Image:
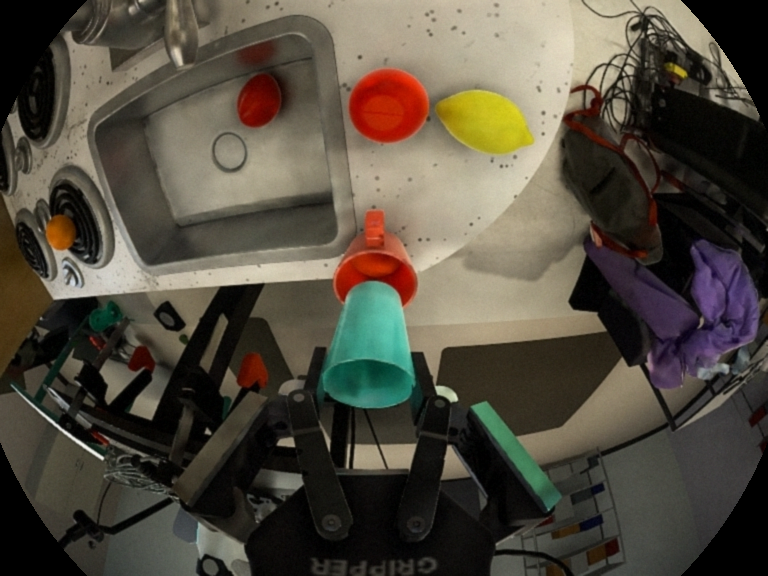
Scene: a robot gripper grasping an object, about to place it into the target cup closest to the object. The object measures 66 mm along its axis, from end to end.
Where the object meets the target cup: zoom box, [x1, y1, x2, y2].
[260, 190, 500, 430]
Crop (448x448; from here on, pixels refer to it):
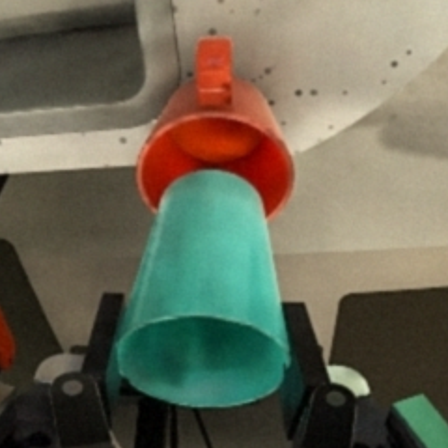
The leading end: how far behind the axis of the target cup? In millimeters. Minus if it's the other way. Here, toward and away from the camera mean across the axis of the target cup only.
4.9
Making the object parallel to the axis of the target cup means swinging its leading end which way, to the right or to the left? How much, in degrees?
0 degrees
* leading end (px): [211, 209]
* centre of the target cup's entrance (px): [214, 180]
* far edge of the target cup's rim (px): [212, 233]
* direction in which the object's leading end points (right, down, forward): [0.01, -0.63, 0.78]
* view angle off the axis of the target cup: 39 degrees
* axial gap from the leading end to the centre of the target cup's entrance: 10.2 mm
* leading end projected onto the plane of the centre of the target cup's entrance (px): [212, 190]
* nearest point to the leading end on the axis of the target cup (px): [214, 198]
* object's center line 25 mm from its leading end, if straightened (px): [209, 260]
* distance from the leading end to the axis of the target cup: 5.0 mm
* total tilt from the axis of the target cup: 0 degrees
